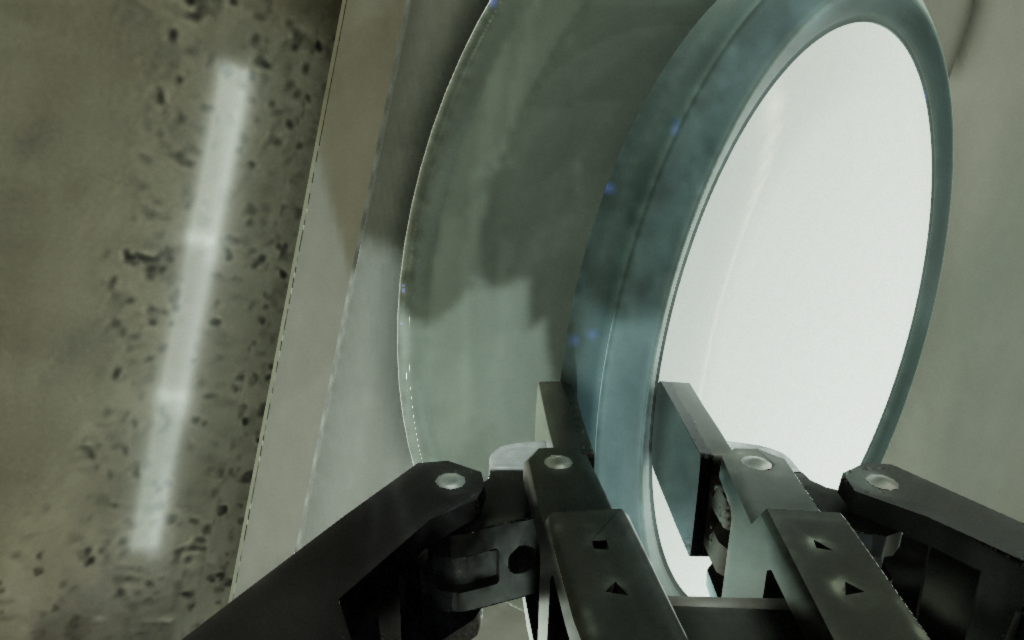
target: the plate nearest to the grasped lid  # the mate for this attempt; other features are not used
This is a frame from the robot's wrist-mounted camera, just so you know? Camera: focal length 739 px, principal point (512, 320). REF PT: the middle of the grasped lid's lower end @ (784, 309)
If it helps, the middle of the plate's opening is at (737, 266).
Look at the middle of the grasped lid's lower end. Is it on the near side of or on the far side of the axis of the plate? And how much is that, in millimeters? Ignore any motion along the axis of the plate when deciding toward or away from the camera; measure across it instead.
2.2 mm to the far side
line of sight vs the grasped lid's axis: 67°
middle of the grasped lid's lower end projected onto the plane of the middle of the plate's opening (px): (732, 293)
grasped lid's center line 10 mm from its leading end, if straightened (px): (812, 317)
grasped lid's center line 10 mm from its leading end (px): (814, 315)

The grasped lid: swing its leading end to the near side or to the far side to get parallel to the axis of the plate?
far side

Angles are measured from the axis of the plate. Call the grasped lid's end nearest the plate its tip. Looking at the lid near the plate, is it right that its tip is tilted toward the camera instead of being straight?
Yes

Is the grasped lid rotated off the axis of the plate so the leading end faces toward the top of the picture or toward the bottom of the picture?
down

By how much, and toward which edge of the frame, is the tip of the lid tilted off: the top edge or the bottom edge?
4° toward the bottom edge
